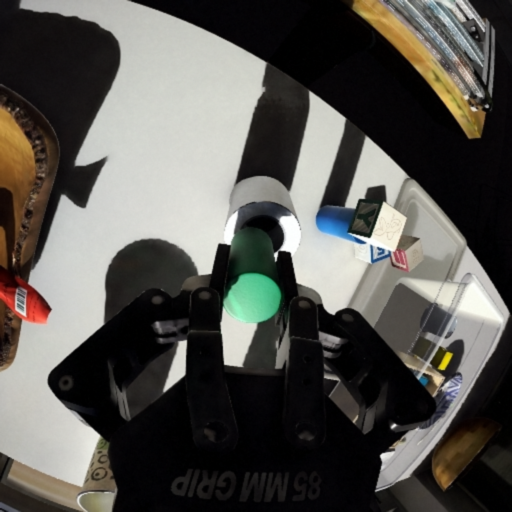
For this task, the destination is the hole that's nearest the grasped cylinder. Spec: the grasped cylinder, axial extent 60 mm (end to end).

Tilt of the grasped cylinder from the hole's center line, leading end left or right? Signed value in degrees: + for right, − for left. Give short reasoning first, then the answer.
Leading end at x=251, y=247
50 mm back along its center line: x=251, y=286
If it were straight, that would be at x=250, y=298
The difference has a component of 1.6 px right
At about 1.97 px/mm, that's 1.6 / 1.97 = 0.8 mm
Its rear end leans asin(0.8 / 50) = 1° that way, so its leading end points left
Final answer: -1
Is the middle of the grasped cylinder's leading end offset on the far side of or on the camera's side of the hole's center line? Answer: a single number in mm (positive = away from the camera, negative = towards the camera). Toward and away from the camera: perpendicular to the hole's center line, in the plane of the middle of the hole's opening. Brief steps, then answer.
Leading end at x=251, y=247, hole at x=262, y=237
Gap along the axis ≈ 5.7 mm
Pushed straight in, it lands at x=251, y=243
Its miss has a component of 5.7 px away from the camera
Scale that way ≈ 1.27 px/mm
Offset = 5.7 / 1.27 = 4.5 mm
Final answer: 4.5
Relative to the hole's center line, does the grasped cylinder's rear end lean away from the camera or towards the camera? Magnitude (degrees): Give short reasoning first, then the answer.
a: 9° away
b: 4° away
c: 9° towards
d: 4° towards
If it were straight, the grasped cylinder would be seen about 32° from end-on
It's seen about 23° from end-on
Its rear end leans 32 - 23 = 9° towards the camera, so its leading end points away from the camera
Final answer: c
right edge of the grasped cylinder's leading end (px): x=273, y=247
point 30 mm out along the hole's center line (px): x=263, y=262
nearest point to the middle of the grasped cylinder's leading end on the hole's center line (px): x=262, y=241
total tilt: 9°
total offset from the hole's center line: 9.0 mm
